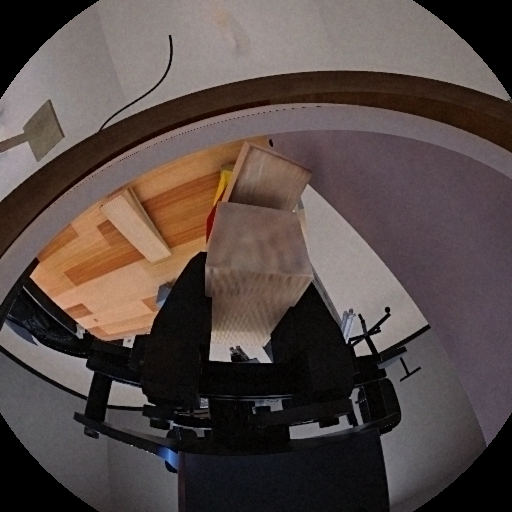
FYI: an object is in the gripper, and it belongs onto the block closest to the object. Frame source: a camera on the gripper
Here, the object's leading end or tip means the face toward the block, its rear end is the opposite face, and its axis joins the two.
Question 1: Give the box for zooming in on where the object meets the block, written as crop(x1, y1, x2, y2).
crop(60, 50, 350, 340)
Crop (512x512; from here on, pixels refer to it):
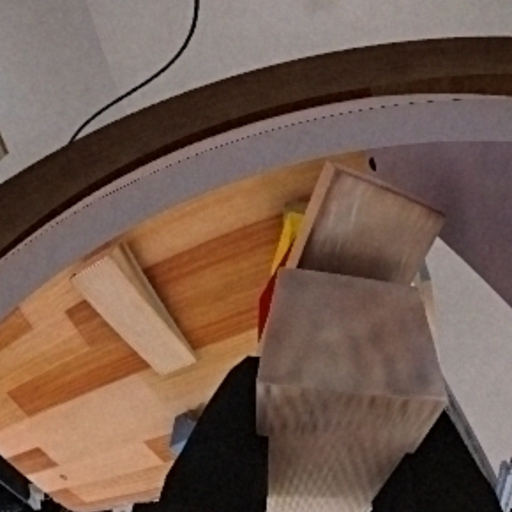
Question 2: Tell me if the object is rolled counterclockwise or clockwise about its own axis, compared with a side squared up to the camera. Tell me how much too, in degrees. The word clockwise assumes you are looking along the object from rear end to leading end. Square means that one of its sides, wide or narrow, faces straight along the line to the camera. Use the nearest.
8 degrees clockwise
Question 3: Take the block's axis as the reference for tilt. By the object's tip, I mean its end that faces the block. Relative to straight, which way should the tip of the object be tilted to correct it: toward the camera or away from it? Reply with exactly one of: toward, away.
away
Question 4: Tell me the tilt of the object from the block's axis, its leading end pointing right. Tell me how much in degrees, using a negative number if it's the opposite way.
10
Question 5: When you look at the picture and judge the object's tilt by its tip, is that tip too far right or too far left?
The tip is too far right.
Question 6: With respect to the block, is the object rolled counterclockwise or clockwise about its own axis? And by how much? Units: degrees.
13 degrees counterclockwise
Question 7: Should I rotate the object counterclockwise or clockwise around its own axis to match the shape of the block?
clockwise
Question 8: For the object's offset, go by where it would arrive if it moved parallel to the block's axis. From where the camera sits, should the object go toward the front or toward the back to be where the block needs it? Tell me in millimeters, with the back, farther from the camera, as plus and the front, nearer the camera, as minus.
-1.8 mm
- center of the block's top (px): [321, 351]
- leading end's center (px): [327, 373]
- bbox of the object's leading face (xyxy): [269, 264, 419, 438]
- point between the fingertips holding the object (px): [327, 406]
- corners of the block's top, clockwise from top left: [334, 167], [449, 216], [316, 457], [234, 447]
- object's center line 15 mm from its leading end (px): [327, 423]
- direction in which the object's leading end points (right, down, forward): [-0.02, -0.74, 0.67]
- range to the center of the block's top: 9.7 cm
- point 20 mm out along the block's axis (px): [333, 405]
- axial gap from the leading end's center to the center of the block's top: 7.1 mm
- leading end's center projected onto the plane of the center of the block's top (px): [324, 356]
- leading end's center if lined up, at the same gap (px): [325, 368]
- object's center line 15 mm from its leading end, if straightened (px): [337, 417]
